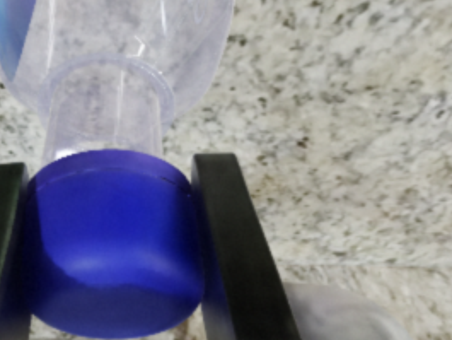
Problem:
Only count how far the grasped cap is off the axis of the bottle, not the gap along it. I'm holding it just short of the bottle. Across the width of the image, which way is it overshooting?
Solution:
To the right.
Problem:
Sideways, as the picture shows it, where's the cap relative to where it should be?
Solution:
Too far right
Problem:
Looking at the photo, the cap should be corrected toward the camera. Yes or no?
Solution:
No
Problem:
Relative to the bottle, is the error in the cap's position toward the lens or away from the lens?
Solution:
Toward the lens
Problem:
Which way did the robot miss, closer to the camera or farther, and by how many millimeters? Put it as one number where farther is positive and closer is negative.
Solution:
-4.9 mm
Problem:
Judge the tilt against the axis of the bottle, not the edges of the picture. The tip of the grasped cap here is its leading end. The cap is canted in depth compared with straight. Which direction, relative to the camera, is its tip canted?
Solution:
Toward the camera
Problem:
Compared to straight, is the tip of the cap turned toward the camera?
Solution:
Yes
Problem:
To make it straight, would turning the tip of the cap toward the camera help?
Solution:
No
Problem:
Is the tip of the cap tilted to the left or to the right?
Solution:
The tip is tilted to the left.
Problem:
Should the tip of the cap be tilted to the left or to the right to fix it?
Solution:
The tip should be tilted to the right.
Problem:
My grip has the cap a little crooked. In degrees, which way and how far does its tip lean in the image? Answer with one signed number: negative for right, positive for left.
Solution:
4°
